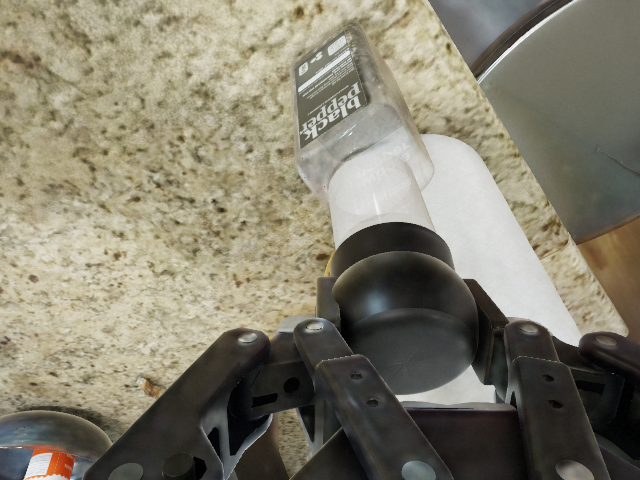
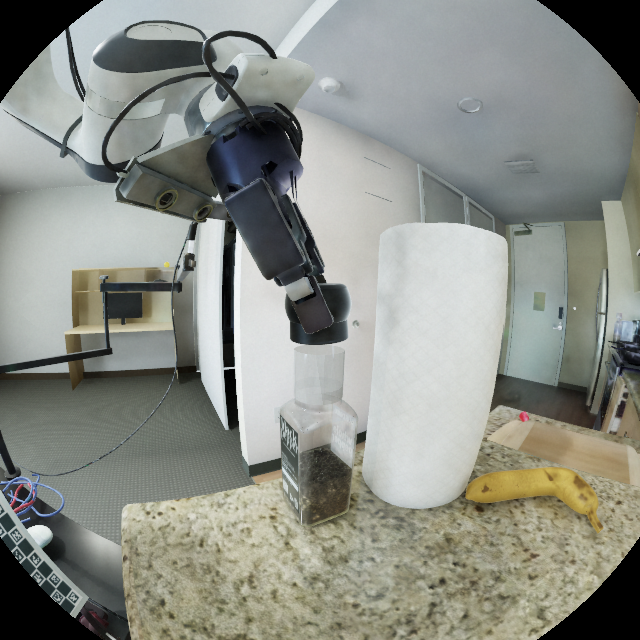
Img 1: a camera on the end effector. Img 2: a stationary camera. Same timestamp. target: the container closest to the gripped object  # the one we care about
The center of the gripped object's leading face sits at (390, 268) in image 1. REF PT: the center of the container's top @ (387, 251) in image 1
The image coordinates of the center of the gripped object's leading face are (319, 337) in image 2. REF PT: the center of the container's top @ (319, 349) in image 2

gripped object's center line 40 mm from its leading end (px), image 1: (403, 354)
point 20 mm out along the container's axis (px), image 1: (396, 288)
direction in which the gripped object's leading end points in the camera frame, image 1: [0.01, -0.65, 0.76]
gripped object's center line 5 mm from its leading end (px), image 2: (319, 331)
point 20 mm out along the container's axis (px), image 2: (319, 325)
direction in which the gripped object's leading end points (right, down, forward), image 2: [0.04, 0.98, 0.17]
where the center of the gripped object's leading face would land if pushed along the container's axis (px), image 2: (319, 349)
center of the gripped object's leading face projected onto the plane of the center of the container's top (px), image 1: (386, 250)
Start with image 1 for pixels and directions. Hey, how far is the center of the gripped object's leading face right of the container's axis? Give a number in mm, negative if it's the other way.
-0.4
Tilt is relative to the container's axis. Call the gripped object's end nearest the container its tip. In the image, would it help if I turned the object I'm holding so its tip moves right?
No
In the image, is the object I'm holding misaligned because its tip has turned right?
Yes
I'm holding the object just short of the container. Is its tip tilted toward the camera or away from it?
Away from the camera.
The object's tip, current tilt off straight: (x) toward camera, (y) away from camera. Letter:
y
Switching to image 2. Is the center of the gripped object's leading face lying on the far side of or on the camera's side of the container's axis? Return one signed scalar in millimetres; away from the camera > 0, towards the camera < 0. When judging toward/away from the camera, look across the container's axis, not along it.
-0.5
